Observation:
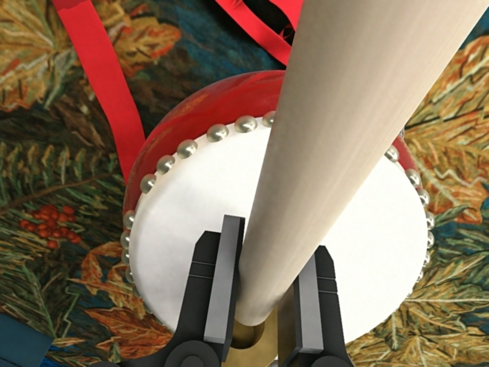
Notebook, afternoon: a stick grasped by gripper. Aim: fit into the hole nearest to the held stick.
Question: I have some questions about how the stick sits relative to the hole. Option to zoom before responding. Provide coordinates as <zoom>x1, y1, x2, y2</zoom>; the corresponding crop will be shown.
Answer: <zoom>180, 207, 340, 367</zoom>
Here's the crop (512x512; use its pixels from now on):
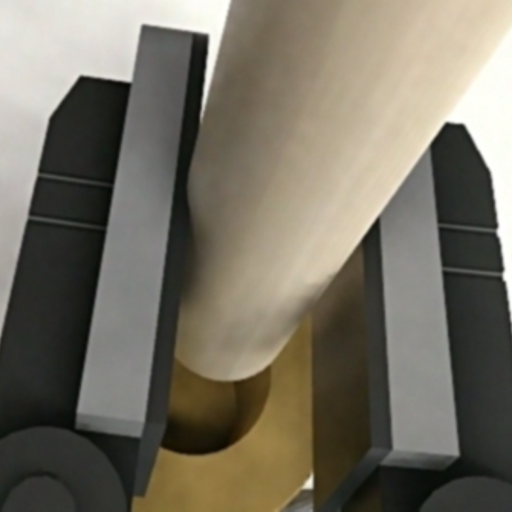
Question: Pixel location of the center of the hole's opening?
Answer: (192, 365)
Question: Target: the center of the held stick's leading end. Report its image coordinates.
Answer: (222, 314)
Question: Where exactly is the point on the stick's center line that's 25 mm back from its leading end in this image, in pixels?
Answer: (256, 239)
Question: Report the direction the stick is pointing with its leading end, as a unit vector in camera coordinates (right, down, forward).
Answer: [-0.12, 0.58, 0.80]
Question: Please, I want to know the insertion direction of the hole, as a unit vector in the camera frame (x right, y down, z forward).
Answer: [-0.22, 0.60, 0.77]
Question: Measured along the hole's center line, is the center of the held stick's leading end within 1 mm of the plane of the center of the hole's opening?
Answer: no
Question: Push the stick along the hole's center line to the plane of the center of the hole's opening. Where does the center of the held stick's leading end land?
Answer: (209, 332)
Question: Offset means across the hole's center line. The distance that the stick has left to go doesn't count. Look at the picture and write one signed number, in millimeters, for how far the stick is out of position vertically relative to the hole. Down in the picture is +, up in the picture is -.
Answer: -3.9 mm
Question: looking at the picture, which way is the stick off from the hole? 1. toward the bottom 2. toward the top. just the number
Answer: 2
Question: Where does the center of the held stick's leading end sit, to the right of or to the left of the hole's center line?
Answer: right
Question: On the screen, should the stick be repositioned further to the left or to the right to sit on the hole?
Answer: It should be repositioned further to the left.
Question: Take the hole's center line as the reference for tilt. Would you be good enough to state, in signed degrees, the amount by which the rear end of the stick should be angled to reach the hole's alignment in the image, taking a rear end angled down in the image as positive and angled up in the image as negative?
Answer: -2.2°
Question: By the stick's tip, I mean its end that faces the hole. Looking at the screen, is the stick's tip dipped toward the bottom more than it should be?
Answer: No
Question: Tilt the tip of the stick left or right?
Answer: Left
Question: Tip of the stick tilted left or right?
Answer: Right
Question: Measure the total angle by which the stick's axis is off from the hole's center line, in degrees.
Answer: 6.4°
